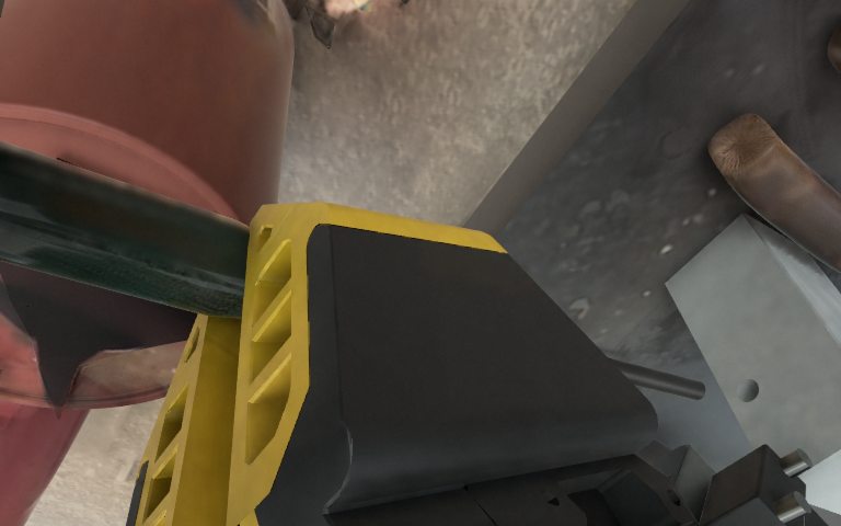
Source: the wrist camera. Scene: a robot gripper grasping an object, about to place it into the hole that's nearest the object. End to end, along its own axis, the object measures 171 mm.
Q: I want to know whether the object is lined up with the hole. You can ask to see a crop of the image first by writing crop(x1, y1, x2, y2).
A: crop(600, 300, 800, 500)
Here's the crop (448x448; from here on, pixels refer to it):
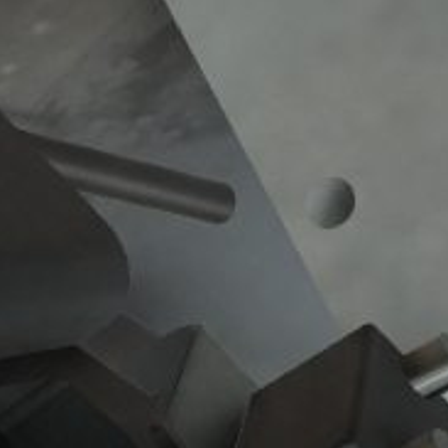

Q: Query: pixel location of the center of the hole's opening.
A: (330, 202)

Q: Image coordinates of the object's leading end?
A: (221, 203)

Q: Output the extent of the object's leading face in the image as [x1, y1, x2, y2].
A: [203, 182, 240, 225]

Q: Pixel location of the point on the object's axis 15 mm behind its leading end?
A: (130, 178)

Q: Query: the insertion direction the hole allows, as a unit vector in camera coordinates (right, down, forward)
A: [0.83, 0.35, 0.43]

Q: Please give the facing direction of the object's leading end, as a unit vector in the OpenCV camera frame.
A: [0.84, 0.27, 0.46]

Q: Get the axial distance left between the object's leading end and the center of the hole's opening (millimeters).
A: 12

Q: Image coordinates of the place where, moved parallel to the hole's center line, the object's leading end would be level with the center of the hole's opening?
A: (287, 230)

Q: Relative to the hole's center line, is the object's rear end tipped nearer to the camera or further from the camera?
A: nearer

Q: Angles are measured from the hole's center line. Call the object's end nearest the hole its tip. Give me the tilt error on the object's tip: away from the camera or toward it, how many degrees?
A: Away from the camera, 2°

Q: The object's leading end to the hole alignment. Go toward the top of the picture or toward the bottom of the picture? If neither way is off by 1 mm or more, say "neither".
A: up

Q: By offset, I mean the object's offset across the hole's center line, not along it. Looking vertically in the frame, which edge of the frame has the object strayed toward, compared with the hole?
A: The bottom edge

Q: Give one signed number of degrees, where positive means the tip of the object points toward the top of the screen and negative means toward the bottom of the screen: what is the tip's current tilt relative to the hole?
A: 4

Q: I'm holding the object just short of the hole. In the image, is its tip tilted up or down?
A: Up

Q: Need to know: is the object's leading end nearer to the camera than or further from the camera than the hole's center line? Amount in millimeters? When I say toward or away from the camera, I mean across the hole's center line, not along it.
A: 4 mm further

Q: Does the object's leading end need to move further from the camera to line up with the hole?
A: no
